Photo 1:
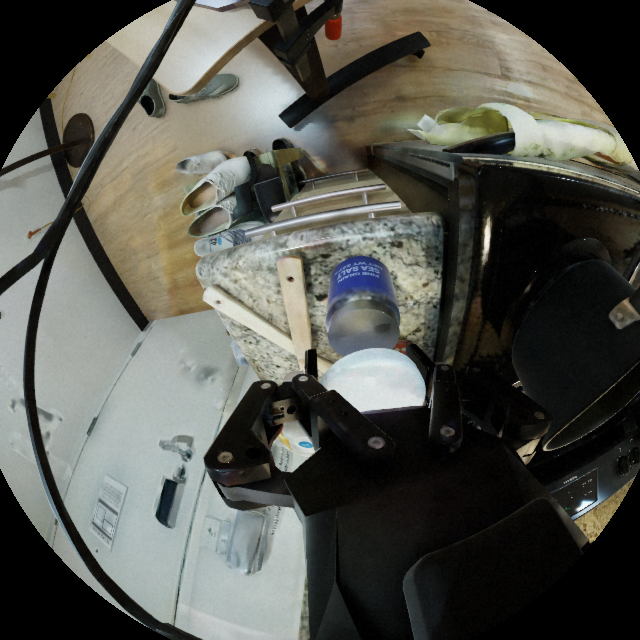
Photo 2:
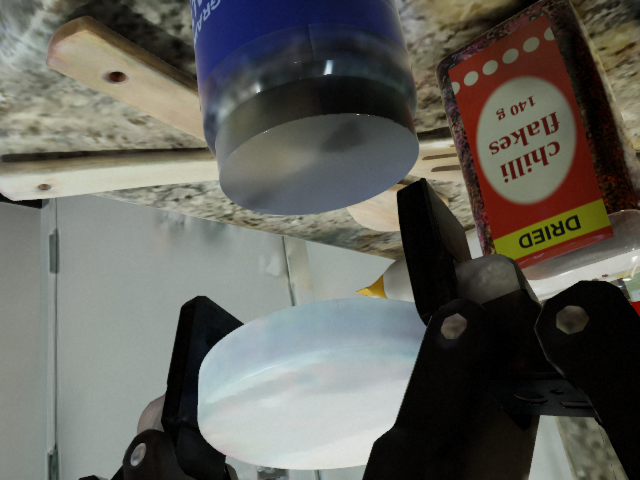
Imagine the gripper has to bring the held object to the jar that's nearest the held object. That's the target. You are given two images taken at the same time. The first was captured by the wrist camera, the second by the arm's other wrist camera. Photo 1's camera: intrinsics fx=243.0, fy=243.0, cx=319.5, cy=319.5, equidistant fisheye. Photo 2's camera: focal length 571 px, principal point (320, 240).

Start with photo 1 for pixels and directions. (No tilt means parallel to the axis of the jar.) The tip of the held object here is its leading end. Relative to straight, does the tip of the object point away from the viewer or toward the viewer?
away
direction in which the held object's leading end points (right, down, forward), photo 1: [-0.03, -0.40, 0.92]
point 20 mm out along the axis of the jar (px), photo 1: (365, 356)
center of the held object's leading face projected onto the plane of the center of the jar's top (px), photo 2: (302, 162)
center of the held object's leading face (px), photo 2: (339, 374)
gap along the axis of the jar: 58.1 mm
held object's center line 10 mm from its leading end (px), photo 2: (343, 414)
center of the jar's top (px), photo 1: (364, 337)
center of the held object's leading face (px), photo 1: (369, 394)
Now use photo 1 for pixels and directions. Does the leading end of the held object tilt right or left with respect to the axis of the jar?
left
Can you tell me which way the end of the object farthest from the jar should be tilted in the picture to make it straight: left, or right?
Left
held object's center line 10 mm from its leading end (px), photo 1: (372, 405)
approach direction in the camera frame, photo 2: [-0.16, -0.92, 0.36]
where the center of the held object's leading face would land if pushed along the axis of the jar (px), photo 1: (365, 329)
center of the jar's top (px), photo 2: (320, 173)
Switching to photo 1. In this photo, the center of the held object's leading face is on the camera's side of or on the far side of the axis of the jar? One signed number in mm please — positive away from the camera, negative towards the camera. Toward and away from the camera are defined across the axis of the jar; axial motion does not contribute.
-9.5
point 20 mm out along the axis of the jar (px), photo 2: (332, 237)
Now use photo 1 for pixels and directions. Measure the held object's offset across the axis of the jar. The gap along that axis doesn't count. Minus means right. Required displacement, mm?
1.6 mm
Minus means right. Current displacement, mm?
-1.6 mm
